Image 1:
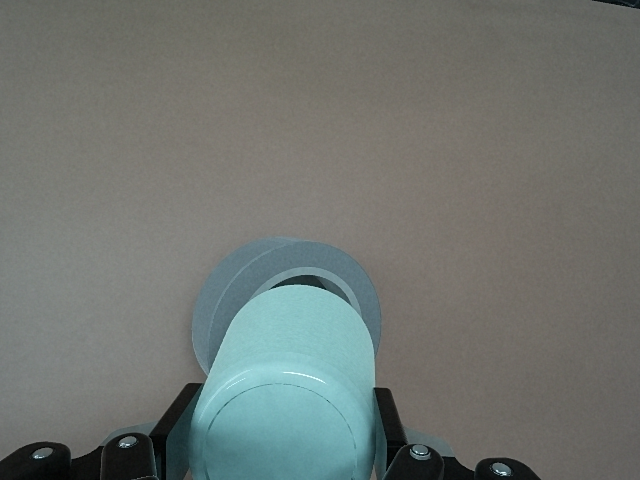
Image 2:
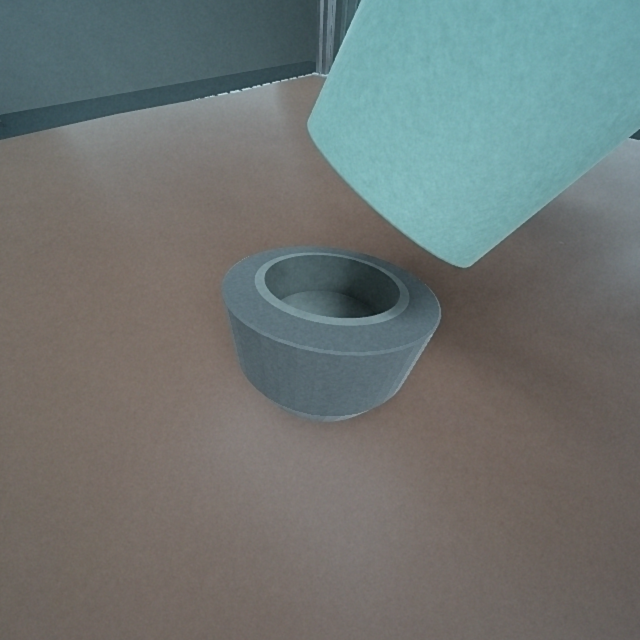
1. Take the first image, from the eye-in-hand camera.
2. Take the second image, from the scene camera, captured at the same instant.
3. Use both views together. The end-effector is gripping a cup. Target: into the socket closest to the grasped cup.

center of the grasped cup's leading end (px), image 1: (297, 359)
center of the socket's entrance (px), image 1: (303, 336)
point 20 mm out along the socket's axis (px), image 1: (318, 346)
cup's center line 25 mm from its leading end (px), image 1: (293, 381)
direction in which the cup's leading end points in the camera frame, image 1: [0.02, -0.09, 1.00]
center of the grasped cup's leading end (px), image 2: (397, 191)
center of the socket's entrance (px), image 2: (332, 278)
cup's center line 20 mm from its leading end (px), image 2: (449, 125)
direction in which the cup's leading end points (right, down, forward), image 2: [-0.48, 0.51, 0.71]
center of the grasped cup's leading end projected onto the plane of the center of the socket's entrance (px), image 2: (367, 295)
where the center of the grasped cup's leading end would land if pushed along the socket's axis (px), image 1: (266, 335)
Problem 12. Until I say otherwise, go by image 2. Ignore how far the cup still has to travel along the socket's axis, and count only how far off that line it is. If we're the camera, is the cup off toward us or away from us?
toward us
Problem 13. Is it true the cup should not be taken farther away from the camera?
No
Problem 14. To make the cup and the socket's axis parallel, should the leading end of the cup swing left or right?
right
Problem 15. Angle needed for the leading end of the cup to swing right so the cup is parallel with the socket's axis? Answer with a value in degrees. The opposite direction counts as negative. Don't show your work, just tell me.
26
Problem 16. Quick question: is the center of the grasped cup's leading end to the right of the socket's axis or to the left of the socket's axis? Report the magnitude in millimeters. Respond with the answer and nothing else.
right, 20.0 mm
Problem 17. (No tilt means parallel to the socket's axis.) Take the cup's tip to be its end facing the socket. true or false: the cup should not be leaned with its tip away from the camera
true
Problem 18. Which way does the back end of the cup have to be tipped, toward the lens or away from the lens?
Away from the lens
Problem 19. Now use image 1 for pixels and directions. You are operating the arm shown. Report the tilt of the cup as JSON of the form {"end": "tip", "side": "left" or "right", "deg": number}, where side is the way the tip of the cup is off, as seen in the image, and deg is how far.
{"end": "tip", "side": "right", "deg": 28}
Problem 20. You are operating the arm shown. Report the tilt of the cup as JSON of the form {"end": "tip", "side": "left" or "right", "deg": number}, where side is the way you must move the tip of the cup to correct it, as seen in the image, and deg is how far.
{"end": "tip", "side": "left", "deg": 28}
